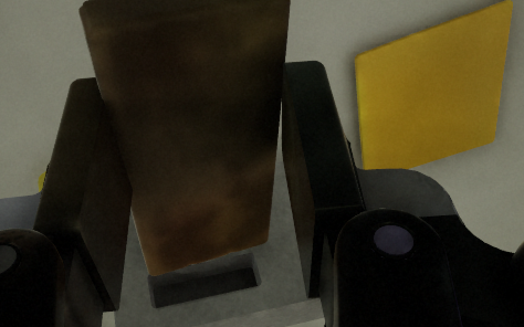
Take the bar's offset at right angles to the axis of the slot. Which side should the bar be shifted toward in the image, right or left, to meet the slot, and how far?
Left, 1.7 mm

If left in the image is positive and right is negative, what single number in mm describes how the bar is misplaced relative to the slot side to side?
-1.7 mm

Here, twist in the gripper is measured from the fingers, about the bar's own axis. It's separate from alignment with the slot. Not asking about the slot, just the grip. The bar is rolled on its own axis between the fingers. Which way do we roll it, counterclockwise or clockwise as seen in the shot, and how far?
Clockwise, 17°

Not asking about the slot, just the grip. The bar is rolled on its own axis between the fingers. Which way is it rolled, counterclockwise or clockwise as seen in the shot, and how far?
Counterclockwise, 17°

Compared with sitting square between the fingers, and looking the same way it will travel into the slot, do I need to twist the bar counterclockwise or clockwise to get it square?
clockwise

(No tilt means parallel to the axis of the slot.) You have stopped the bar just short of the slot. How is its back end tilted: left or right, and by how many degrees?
Right, 2°

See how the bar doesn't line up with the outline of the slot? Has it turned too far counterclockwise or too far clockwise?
counterclockwise

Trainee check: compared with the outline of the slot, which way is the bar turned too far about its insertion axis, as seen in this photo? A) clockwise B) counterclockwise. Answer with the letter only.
B

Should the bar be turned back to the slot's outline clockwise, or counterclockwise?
clockwise

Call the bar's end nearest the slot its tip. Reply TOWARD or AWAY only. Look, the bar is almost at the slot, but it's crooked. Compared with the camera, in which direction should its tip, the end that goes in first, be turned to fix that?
AWAY
